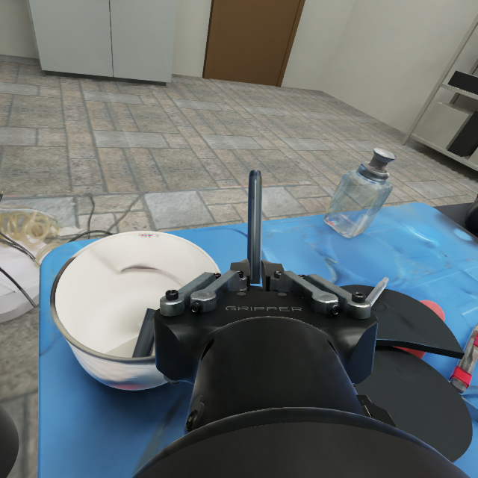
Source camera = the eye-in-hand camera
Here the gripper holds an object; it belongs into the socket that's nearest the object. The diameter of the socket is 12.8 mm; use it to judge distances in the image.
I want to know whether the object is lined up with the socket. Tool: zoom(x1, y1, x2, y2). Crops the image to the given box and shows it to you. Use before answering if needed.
zoom(220, 230, 320, 330)
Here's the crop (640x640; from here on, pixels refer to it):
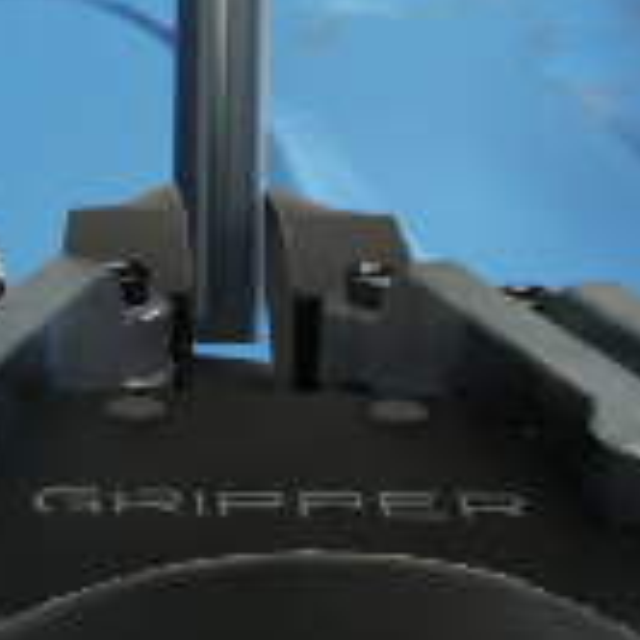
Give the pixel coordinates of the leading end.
[217, 341]
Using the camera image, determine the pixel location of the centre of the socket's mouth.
[269, 394]
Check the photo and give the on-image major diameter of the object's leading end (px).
95 px
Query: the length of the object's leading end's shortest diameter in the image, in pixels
5 px
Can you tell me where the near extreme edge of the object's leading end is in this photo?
[214, 343]
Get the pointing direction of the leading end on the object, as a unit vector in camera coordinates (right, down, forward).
[-0.02, 0.99, -0.10]
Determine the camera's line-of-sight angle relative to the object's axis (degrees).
87 deg
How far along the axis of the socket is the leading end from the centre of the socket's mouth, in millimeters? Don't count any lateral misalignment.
3.7 mm
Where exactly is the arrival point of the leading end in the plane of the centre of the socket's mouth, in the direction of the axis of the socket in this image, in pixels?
[213, 369]
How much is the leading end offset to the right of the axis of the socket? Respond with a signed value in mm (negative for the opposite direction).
-7.2
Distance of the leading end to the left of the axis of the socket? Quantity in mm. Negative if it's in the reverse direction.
7.2
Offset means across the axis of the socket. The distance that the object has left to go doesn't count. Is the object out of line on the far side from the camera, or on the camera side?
On the far side from the camera, 5.1 mm.
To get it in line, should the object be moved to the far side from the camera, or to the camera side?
To the camera side, 5.1 mm.
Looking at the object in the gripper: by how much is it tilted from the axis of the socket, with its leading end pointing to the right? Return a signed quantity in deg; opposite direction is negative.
8
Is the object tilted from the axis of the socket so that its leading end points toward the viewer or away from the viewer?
toward
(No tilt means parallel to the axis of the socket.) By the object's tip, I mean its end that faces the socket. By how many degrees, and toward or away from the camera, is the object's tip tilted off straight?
18 degrees, toward the camera.
